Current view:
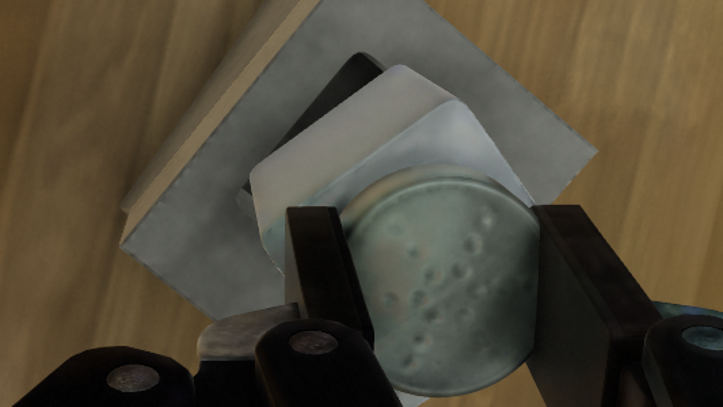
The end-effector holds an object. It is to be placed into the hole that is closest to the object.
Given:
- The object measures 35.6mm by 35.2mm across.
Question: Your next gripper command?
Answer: Roll the object 14° anticlockwise, as seen from its back end. Then guide it straight in.
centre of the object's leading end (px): x=377, y=193
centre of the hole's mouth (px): x=371, y=187
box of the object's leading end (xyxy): [242, 57, 510, 322]
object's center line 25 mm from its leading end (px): x=398, y=223
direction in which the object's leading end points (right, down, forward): [0.00, -0.24, 0.97]
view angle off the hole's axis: 12°
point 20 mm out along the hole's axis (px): x=386, y=207
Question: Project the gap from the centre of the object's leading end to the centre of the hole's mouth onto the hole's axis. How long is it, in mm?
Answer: Can't tell exactly when looking along the axis: probably 0 to 21 mm. A side view would help.
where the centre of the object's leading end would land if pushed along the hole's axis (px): x=372, y=186
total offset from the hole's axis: 0.3 mm
